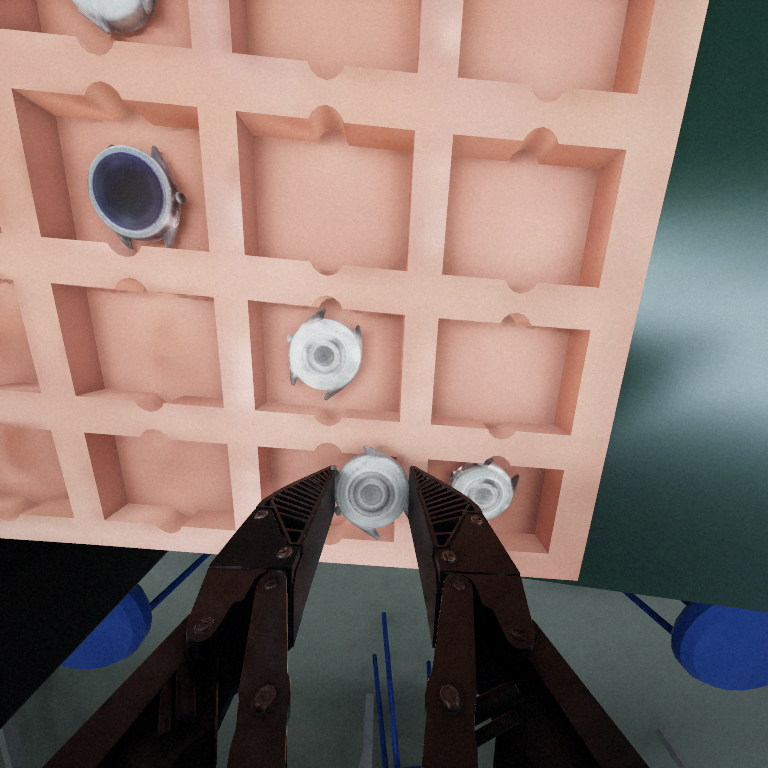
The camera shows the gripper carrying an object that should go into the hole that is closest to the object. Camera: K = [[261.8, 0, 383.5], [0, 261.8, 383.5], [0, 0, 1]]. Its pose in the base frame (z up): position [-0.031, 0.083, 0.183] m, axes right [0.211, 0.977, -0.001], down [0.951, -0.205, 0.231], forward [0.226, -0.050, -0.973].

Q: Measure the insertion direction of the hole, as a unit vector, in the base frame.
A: [0.00, 0.00, -1.00]

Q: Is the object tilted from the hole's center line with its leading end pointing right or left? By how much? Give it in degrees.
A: right, 2°

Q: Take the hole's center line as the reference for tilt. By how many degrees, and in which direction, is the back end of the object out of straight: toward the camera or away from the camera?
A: 10°, toward the camera

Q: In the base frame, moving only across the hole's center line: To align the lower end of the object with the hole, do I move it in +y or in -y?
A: -y

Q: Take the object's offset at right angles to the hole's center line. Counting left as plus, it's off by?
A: -24.2 mm

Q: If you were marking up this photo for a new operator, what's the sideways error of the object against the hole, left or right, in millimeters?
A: Right, 24.2 mm

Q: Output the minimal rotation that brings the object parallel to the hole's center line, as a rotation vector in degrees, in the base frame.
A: [2, 10, 0]

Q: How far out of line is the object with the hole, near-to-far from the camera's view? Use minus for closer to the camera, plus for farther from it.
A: -17.7 mm

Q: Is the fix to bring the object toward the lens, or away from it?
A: Away from the lens, 17.7 mm.

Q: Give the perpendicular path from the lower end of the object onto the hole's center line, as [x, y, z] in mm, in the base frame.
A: [6.4, -29.3, 0.0]

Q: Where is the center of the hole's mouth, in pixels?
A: (329, 495)

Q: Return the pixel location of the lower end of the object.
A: (372, 486)

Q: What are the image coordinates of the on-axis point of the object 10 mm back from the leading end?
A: (371, 494)

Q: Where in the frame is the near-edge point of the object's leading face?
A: (379, 451)

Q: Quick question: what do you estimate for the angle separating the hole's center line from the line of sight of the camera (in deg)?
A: 38°

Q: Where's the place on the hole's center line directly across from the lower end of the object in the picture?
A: (326, 504)

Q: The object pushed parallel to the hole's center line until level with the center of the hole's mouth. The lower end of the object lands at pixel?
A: (372, 478)
